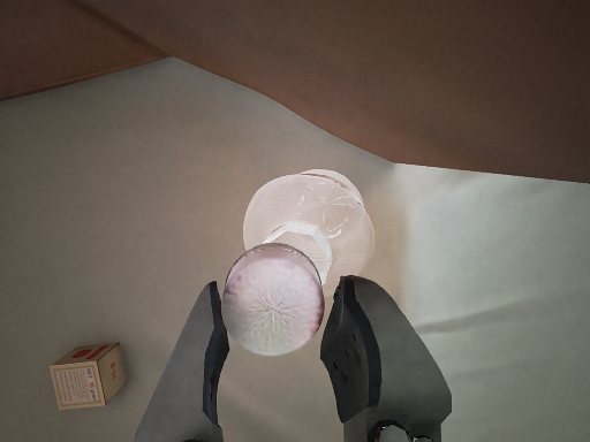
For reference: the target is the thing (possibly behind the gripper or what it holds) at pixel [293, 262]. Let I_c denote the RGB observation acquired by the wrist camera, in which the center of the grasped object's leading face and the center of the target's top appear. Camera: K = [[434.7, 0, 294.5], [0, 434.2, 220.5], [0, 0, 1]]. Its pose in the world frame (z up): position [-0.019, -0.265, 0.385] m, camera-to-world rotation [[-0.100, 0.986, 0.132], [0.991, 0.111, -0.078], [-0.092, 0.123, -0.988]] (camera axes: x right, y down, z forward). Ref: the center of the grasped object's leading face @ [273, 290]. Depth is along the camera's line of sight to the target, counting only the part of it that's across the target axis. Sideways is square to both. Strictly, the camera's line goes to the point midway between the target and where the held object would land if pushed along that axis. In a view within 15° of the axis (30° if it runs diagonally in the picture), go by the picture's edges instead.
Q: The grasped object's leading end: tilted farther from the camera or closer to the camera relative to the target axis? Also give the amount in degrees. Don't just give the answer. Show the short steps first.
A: Leading end at [273, 290]
10 mm back along its center line: [274, 298]
If it were straight, that would be at [269, 298]
The difference has a component of 2.4 px closer to the camera
At about 2.97 px/mm, that's 2.4 / 2.97 = 0.8 mm
Its rear end leans asin(0.8 / 10) = 5° that way, so its leading end points farther from the camera
Answer: 5° farther

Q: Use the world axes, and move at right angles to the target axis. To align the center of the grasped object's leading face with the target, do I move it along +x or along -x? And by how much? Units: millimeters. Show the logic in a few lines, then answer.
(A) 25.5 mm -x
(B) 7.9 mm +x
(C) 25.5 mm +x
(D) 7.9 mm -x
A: Move right ≈ 2.4 mm, along [0.32, 0.95, 0.00]
Move farther from the camera ≈ -9.1 mm, along [0.95, -0.32, 0.00]
x: 2.4 × 0.32 + -9.1 × 0.95 = -7.9 mm
Answer: D

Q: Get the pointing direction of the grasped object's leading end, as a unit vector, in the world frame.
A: [0.03, -0.16, -0.99]

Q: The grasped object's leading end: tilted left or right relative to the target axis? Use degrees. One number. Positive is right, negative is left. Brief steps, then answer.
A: Leading end at [273, 290]
10 mm back along its center line: [274, 298]
If it were straight, that would be at [269, 298]
The difference has a component of 4.4 px right
At about 3.09 px/mm, that's 4.4 / 3.09 = 1.4 mm
Its rear end leans asin(1.4 / 10) = 8° that way, so its leading end points left
Answer: -8

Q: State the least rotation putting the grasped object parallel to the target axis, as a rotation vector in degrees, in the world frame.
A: [9, 2, 0]

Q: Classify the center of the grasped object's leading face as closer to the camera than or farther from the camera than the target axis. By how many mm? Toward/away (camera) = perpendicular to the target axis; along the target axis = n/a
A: 9.1 mm farther

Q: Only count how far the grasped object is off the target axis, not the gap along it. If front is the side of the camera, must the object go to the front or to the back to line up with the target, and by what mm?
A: To the front, 9.1 mm.

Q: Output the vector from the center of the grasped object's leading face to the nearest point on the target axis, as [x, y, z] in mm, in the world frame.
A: [-7.8, 5.2, 0.0]

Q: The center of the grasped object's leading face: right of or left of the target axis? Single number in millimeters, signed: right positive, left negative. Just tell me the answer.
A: -2.4
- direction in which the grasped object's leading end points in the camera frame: [-0.07, -0.11, 0.99]
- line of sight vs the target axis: 14°
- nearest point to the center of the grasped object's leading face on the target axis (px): [290, 270]
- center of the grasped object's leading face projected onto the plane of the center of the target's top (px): [277, 281]
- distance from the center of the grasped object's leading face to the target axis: 9.4 mm
